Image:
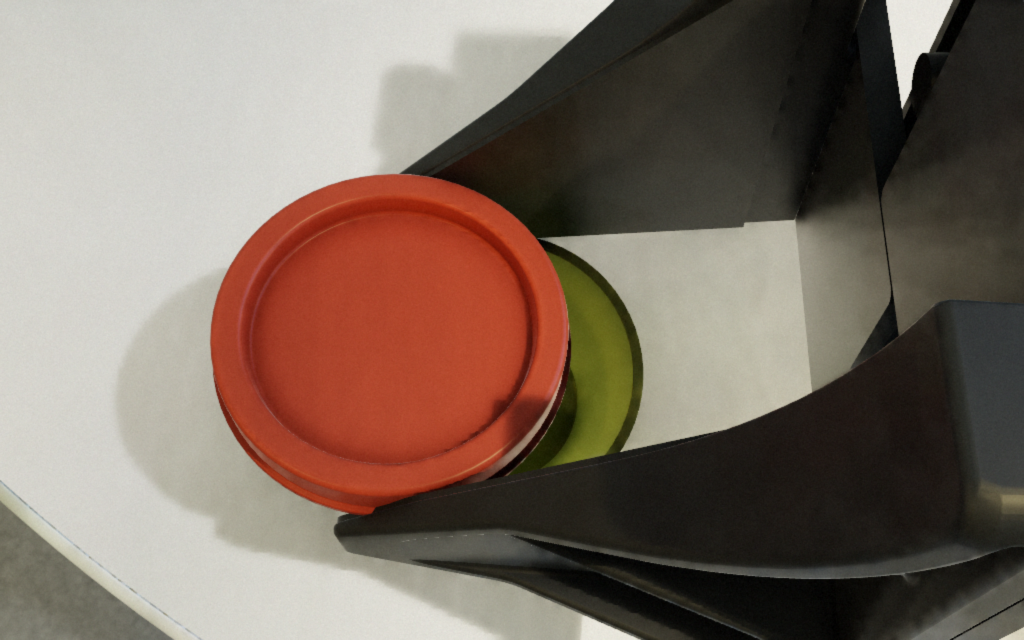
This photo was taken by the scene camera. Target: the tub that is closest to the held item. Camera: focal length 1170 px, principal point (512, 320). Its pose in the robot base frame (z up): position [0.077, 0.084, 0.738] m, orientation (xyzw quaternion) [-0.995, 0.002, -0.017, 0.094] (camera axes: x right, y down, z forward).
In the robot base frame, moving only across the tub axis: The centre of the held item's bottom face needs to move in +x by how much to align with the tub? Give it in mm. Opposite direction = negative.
18

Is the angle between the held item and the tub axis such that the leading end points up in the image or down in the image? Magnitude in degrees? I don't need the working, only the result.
15° down

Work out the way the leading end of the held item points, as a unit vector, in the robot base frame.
[0.00, -0.25, -0.97]

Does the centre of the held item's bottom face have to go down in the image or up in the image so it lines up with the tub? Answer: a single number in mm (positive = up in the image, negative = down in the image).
-1

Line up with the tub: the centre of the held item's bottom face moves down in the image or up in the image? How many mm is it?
1 mm down

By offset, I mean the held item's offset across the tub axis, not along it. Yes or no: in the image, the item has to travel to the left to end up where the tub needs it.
No

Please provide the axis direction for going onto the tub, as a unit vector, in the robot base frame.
[0.00, 0.00, -1.00]

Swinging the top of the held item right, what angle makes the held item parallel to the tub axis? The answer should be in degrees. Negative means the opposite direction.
0

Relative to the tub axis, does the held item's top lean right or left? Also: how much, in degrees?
0°
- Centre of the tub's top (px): (500, 371)
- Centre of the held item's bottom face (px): (393, 345)
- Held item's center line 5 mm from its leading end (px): (391, 333)
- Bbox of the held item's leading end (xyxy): [214, 195, 569, 517]
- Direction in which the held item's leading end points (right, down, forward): [-0.03, 0.43, 0.90]
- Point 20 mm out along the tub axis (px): (502, 354)
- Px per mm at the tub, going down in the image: 5.3
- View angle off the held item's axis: 25°
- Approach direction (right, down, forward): [-0.03, 0.19, 0.98]

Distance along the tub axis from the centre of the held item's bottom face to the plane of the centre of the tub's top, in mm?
Hard to tell from nearly end-on: roughly 4 to 27 mm. A look from the side would help.
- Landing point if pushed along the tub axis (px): (402, 367)
